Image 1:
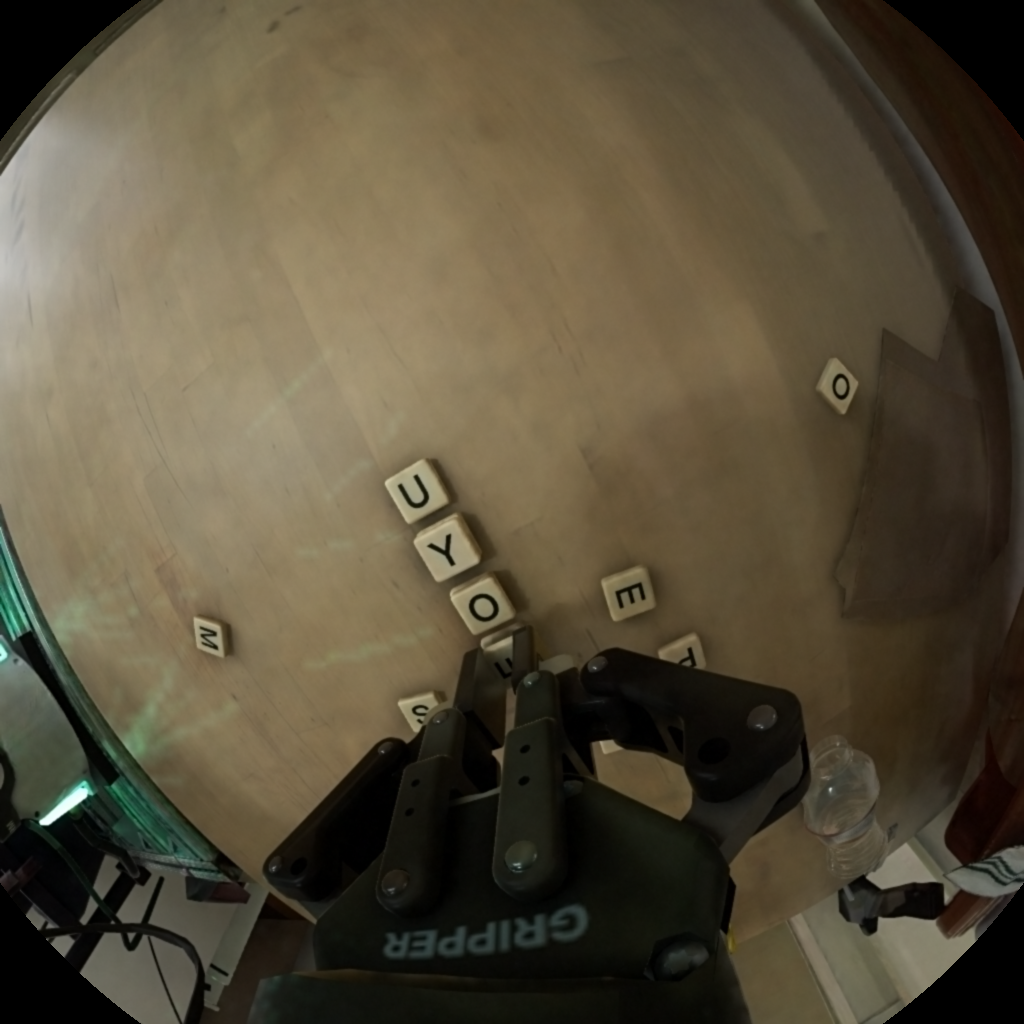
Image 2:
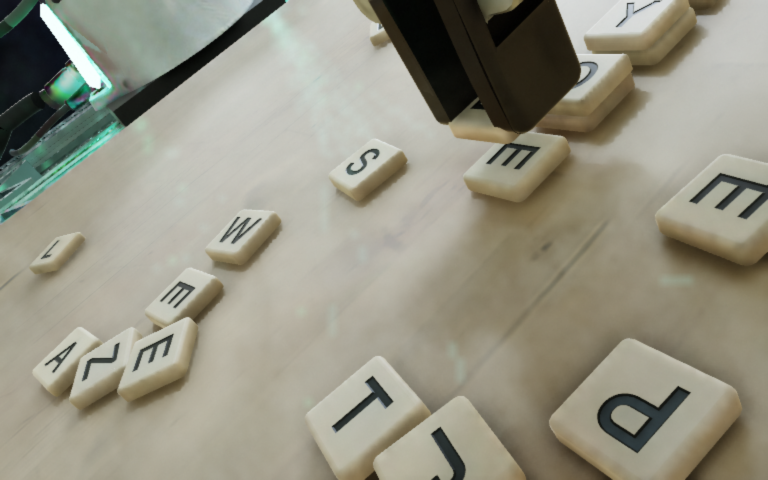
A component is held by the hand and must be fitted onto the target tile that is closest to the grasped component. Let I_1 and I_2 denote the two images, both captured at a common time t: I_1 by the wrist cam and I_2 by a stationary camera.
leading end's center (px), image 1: [512, 659]
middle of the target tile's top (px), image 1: [510, 652]
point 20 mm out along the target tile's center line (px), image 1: [510, 679]
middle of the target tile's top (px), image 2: [511, 156]
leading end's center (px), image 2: [507, 115]
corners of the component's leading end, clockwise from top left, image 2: [452, 138], [504, 88], [565, 90], [510, 145]
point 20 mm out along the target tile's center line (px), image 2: [476, 84]
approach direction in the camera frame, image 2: [0.48, 0.71, 0.52]
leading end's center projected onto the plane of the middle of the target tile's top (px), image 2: [524, 150]
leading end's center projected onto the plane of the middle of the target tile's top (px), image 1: [512, 646]

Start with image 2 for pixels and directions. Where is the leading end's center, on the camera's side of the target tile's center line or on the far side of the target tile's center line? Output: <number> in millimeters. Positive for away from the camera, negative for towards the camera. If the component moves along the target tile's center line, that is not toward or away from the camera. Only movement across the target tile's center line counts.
0

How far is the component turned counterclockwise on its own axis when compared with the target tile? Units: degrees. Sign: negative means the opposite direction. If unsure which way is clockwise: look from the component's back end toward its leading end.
1

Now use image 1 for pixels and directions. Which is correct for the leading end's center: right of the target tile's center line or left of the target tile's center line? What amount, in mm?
right, 1 mm
